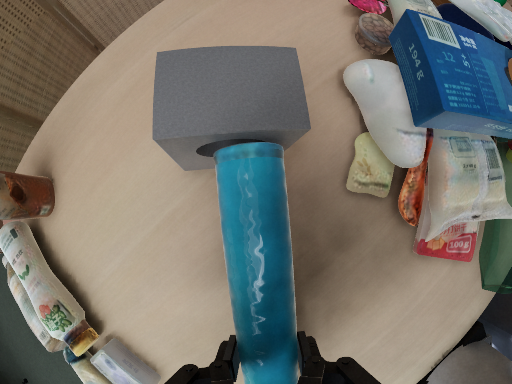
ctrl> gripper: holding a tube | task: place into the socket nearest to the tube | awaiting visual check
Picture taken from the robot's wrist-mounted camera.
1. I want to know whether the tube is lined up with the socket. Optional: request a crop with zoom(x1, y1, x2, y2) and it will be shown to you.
zoom(80, 60, 390, 370)
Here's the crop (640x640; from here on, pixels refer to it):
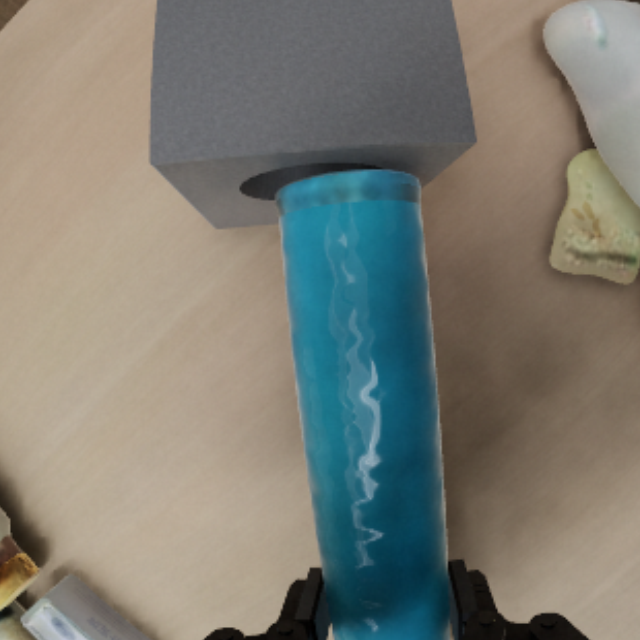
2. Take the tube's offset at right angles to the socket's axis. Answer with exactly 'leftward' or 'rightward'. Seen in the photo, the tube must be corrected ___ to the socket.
leftward
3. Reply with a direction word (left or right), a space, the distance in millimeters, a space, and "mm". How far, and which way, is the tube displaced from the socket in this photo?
right 10.3 mm
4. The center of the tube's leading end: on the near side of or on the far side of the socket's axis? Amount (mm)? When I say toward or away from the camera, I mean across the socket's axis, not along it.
Can't tell exactly from this view: probably between 7.0 mm to the near side and 5.0 mm to the far side. I'd look again from closer, or from another side.
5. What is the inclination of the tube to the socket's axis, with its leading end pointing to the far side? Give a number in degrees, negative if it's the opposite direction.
-2
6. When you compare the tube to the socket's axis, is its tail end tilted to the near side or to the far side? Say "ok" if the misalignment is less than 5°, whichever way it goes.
ok
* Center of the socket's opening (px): (315, 184)
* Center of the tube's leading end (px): (347, 184)
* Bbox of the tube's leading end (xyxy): [275, 167, 418, 198]
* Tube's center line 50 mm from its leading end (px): (362, 340)
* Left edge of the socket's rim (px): (240, 192)
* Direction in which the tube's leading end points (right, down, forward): [-0.10, -1.00, 0.02]
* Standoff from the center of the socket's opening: 1.4 mm
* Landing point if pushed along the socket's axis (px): (346, 180)
